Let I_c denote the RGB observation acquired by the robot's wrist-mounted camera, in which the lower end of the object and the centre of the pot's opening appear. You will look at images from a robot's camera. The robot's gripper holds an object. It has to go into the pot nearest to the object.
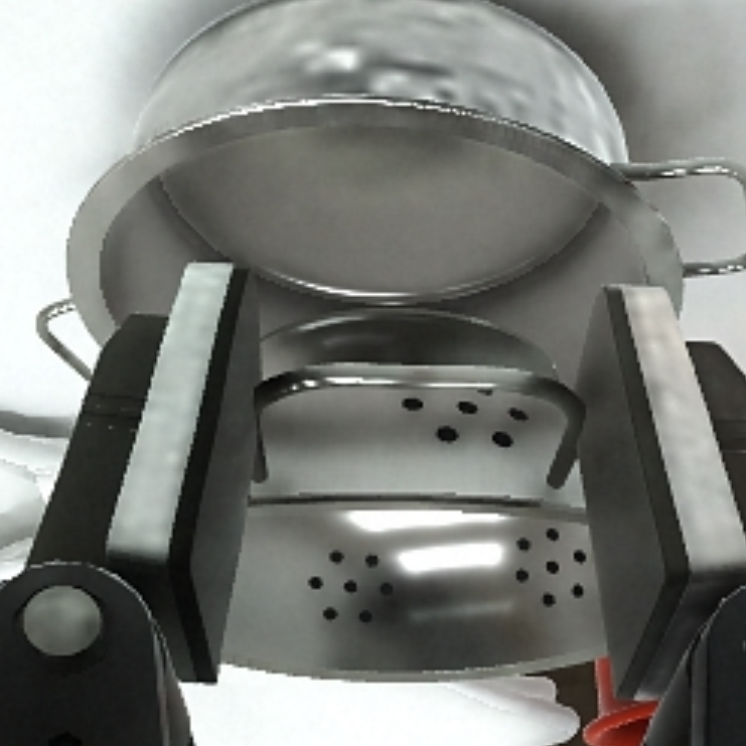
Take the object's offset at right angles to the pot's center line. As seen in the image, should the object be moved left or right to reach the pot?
Left
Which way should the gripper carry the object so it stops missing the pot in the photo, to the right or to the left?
It should carry it to the left.
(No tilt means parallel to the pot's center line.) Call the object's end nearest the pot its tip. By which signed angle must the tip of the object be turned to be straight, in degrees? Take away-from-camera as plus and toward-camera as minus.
+1.5°
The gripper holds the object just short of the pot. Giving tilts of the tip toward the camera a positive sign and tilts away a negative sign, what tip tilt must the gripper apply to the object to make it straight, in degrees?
-1.5°
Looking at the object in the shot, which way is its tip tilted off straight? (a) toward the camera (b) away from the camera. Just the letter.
a
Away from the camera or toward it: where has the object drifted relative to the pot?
Away from it
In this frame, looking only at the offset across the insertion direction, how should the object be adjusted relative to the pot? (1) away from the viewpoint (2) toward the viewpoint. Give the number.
2
